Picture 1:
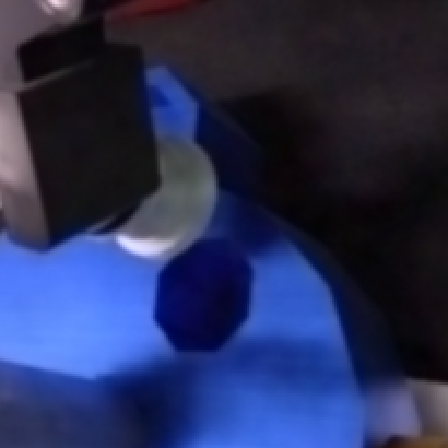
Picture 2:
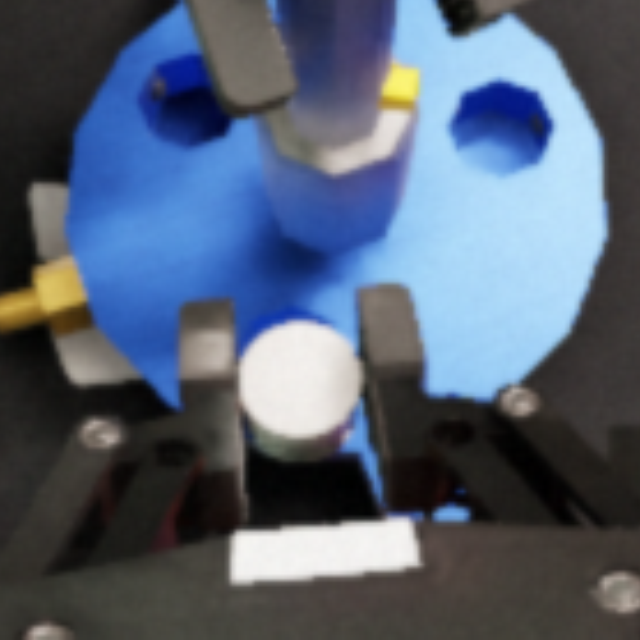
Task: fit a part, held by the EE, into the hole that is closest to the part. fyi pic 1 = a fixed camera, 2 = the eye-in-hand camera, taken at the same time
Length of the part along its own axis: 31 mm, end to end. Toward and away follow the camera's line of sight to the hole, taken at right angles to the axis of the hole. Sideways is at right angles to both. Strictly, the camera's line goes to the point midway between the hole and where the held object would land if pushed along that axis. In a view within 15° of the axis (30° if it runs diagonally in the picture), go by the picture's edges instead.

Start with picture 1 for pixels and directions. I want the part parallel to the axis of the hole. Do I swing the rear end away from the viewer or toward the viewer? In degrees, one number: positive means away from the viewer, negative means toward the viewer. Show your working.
If it were straight, the part would be seen about 40° from end-on
It's seen about 41° from end-on
Its rear end leans 41 - 40 = 1° away from the viewer, so its leading end points toward the viewer
So: -1
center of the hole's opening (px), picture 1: (201, 295)
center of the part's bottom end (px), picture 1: (172, 201)
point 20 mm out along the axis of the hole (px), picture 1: (124, 264)
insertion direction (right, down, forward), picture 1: [0.54, 0.15, 0.83]
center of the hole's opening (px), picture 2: (290, 359)
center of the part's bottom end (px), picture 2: (301, 412)
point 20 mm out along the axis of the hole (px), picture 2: (287, 341)
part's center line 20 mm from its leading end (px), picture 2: (300, 392)
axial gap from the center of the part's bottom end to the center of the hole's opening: 13.0 mm
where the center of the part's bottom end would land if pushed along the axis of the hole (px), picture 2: (303, 419)
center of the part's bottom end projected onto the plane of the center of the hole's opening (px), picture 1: (218, 226)

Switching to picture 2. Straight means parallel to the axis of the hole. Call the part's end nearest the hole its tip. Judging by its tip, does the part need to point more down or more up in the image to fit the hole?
up
